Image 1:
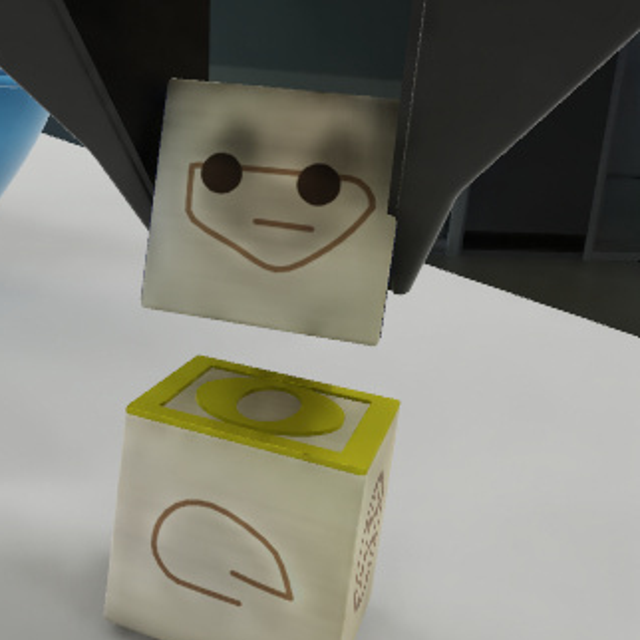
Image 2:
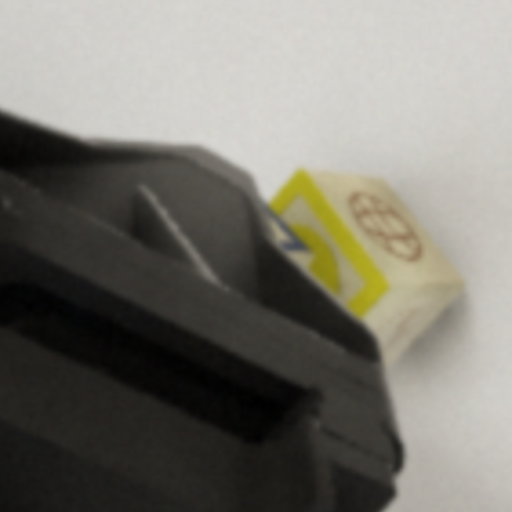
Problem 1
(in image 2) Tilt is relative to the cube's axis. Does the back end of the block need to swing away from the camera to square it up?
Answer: No

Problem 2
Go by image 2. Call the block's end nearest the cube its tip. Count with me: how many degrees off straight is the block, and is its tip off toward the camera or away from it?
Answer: 2.7 degrees, toward the camera.

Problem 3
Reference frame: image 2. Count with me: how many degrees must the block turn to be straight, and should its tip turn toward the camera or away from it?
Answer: 2.7 degrees, away from the camera.

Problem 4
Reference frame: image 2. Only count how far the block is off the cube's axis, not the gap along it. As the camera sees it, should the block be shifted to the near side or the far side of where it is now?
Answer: the near side

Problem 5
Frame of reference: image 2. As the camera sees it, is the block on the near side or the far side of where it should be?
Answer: the far side

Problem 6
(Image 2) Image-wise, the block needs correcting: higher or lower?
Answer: Lower

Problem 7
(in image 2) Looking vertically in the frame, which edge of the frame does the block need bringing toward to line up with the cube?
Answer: The bottom edge

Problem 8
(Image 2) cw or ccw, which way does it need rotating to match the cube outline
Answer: cw

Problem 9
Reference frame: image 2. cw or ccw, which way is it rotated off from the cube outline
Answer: ccw

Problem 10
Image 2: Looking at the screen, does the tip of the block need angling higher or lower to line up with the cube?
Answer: Higher

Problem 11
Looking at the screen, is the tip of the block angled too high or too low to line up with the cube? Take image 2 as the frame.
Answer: Too low
